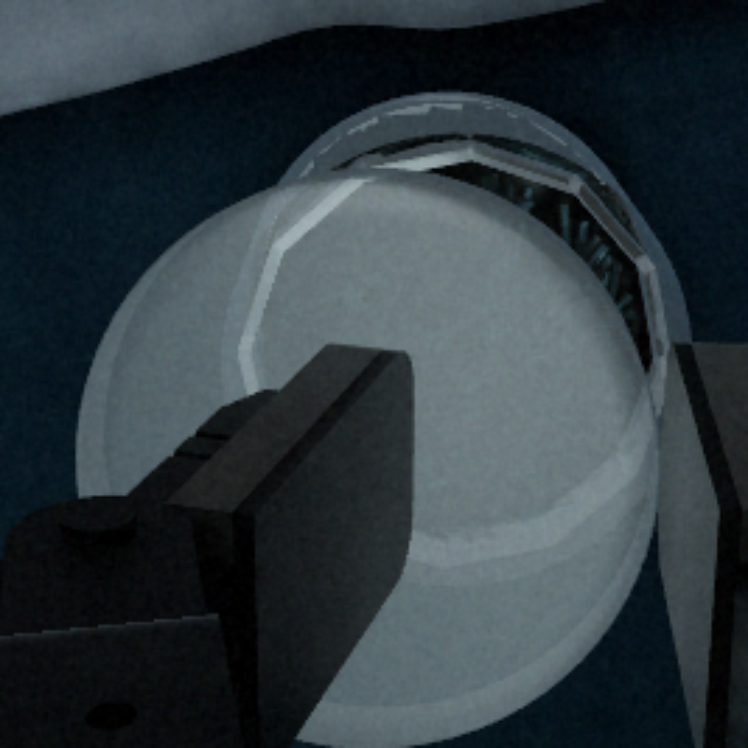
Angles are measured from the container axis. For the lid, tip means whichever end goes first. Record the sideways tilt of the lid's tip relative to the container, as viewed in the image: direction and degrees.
Right, 4°
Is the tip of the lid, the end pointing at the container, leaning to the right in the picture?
Yes
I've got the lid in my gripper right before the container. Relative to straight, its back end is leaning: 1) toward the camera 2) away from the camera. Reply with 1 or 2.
1
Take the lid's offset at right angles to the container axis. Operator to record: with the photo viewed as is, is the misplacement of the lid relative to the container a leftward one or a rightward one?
Leftward
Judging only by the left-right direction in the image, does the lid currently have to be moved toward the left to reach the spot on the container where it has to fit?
No
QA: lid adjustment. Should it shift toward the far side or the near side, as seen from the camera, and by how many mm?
Near side, 1.6 mm
